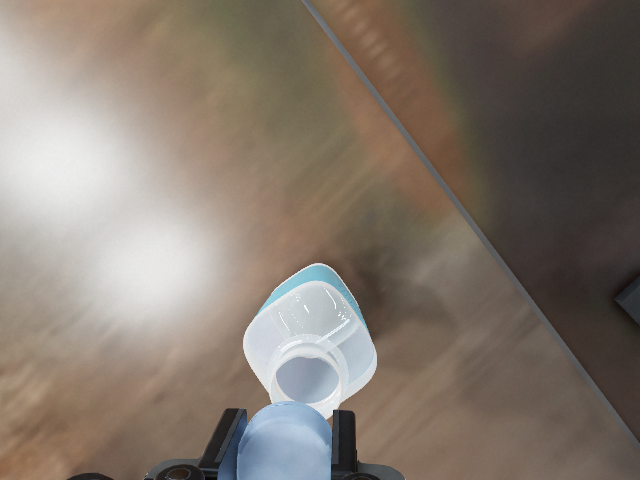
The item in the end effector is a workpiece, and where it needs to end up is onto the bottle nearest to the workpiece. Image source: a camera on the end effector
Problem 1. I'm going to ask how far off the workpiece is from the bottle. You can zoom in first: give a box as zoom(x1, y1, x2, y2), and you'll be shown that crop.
zoom(220, 290, 410, 480)
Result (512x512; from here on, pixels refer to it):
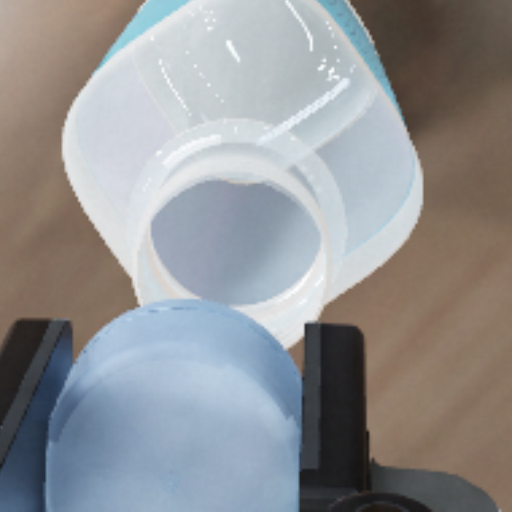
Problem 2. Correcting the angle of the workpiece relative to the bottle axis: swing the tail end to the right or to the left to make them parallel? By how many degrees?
right, 1.5°
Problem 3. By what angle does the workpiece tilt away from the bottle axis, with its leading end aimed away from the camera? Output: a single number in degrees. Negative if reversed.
4.0
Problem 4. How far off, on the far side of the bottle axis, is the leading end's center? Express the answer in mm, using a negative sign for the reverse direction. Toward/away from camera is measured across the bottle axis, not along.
14.4
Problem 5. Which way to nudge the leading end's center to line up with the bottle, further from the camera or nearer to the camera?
nearer
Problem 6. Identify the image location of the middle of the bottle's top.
(231,269)
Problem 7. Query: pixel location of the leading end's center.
(185,423)
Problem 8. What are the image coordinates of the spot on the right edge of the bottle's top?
(331,282)
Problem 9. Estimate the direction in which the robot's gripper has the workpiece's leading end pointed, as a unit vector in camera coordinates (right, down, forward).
[0.03, 0.02, 1.00]
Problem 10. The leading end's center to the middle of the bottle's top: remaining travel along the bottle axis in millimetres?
14.7 mm
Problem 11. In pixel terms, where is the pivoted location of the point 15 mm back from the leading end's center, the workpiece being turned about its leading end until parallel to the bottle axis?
(175,488)
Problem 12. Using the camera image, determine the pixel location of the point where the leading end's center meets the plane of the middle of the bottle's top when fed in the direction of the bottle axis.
(193,370)
